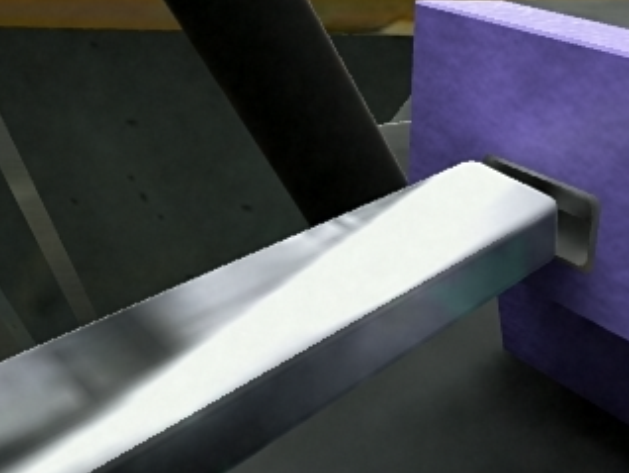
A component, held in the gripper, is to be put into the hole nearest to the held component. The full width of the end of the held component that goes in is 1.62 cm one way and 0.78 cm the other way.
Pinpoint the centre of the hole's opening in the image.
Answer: [535, 211]
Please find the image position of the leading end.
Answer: [517, 202]
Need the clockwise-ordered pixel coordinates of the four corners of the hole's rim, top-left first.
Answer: [489, 157], [594, 200], [585, 269], [484, 220]
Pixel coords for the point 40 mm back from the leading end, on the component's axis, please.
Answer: [161, 389]
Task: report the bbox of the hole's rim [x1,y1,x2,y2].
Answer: [484, 157, 594, 269]
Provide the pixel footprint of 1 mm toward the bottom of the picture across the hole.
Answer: 8.1
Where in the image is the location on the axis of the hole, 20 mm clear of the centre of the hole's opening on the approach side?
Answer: [398, 260]
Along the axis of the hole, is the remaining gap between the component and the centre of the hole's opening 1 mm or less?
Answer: Yes
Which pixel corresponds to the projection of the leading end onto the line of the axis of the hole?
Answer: [530, 212]
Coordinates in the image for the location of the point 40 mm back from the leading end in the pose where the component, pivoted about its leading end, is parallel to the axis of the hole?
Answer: [146, 325]
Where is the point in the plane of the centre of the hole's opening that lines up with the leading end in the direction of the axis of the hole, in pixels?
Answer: [522, 201]
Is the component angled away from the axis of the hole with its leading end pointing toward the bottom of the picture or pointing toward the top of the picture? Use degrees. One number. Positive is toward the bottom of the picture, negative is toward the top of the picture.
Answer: -7
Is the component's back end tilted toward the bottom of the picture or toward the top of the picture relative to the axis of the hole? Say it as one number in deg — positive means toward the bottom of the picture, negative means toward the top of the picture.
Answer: 7
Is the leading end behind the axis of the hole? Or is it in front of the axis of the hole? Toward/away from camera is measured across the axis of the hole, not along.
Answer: Behind
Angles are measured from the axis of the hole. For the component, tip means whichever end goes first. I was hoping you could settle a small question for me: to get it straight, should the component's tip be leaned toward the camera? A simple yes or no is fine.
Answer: No
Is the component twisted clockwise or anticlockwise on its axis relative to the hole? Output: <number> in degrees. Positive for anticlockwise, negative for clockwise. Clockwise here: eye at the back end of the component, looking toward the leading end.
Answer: 0
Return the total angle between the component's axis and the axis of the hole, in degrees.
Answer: 8 degrees
